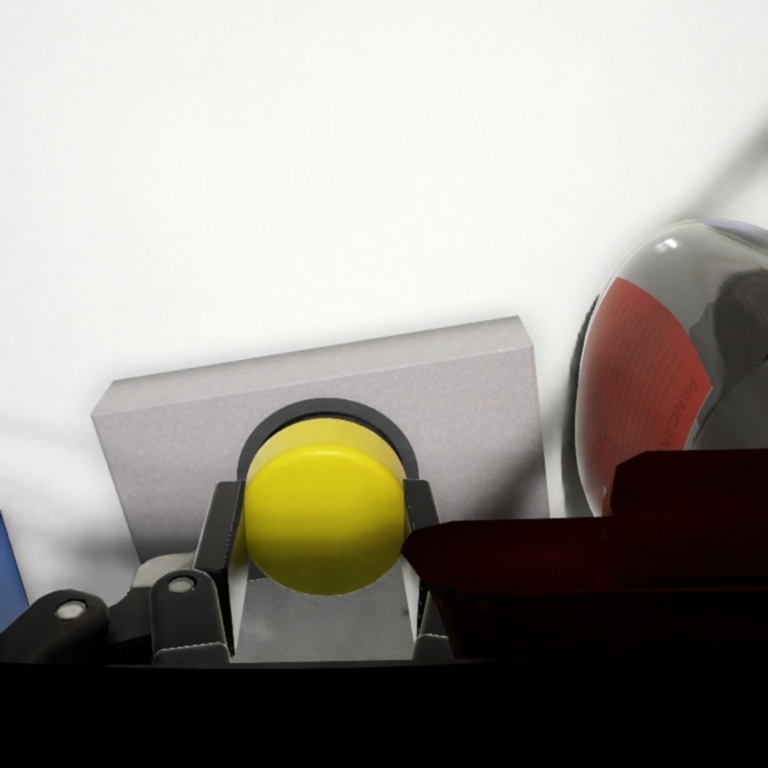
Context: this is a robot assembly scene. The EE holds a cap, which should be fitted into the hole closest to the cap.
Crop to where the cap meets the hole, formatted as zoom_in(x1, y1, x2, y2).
zoom_in(170, 240, 530, 600)
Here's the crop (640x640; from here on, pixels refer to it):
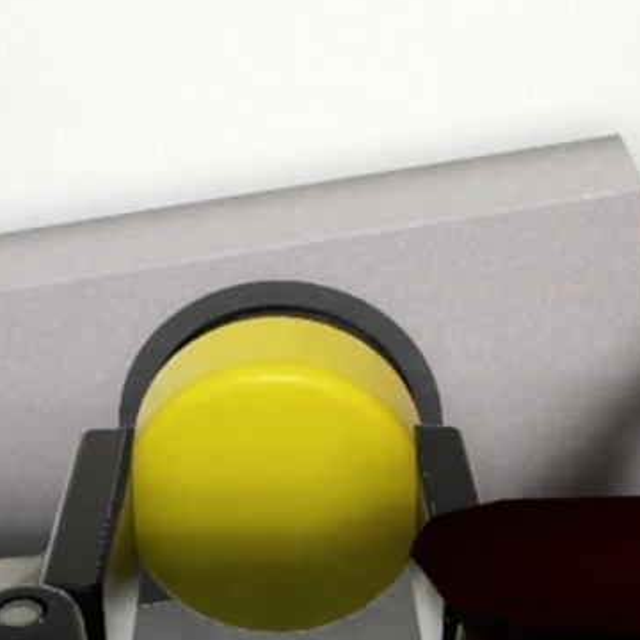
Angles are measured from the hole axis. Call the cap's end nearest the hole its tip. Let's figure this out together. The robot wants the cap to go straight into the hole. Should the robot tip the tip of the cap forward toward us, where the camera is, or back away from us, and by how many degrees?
Forward toward us, 3.6 degrees.
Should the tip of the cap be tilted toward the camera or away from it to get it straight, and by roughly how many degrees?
Toward the camera, 3.6°
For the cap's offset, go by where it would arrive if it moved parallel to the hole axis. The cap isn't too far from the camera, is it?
No, it isn't.
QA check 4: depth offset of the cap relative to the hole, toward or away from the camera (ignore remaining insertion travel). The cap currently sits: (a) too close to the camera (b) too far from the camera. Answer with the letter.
a
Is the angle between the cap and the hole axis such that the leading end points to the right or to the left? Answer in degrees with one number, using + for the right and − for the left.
+0.9
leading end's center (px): (279, 449)
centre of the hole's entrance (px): (281, 427)
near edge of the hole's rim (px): (290, 304)
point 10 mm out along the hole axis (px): (278, 459)
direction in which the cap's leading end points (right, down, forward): [-0.01, -0.34, 0.94]
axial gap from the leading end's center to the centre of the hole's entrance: 30.4 mm
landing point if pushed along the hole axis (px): (286, 349)
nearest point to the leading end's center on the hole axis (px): (272, 535)
